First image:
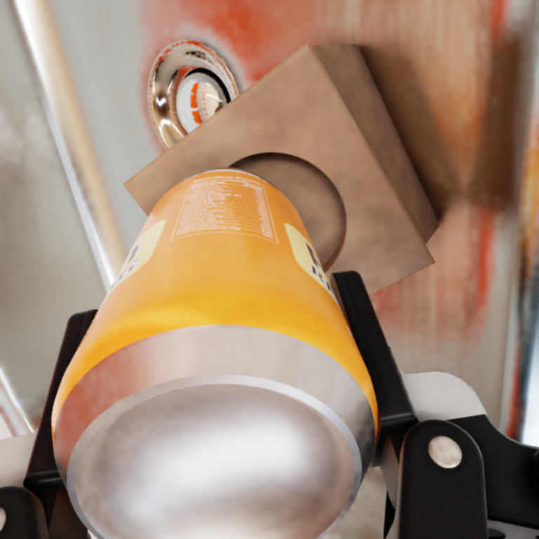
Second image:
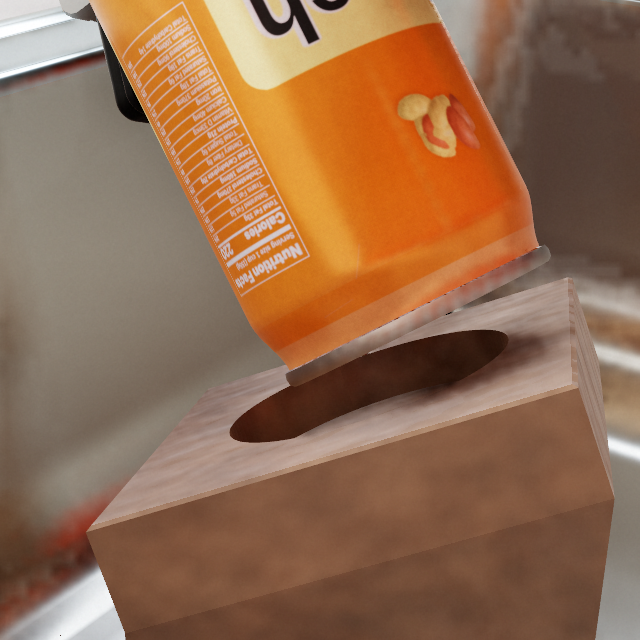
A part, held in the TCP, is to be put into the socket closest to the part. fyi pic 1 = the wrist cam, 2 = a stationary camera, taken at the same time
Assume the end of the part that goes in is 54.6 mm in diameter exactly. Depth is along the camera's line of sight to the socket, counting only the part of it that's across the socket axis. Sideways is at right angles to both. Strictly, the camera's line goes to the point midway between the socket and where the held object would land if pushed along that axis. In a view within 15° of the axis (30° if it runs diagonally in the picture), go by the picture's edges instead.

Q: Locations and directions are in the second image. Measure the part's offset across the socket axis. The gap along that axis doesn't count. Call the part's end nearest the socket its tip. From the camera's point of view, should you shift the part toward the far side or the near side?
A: The far side
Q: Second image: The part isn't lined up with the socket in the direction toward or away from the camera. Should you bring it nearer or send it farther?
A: Farther
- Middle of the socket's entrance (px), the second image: (367, 383)
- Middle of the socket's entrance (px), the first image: (273, 226)
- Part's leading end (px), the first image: (226, 238)
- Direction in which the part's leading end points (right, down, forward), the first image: [-0.08, -0.44, 0.89]
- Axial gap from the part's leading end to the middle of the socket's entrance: 9 mm
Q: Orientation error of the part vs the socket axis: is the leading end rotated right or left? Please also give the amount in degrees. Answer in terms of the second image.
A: Right, 7°
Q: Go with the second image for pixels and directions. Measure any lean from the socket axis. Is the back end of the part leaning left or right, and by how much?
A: Left, 7°
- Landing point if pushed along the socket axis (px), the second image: (437, 371)
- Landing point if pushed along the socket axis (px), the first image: (232, 230)
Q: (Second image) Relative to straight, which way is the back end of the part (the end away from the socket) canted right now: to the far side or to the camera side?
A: Far side
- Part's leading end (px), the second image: (421, 323)
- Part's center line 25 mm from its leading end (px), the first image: (225, 267)
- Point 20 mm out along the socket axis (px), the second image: (333, 285)
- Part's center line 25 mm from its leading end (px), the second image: (360, 201)
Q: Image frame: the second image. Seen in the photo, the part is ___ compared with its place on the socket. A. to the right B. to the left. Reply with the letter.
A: A
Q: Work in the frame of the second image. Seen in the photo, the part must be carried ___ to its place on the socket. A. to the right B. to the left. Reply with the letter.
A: B
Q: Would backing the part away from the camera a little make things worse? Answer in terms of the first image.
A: Yes
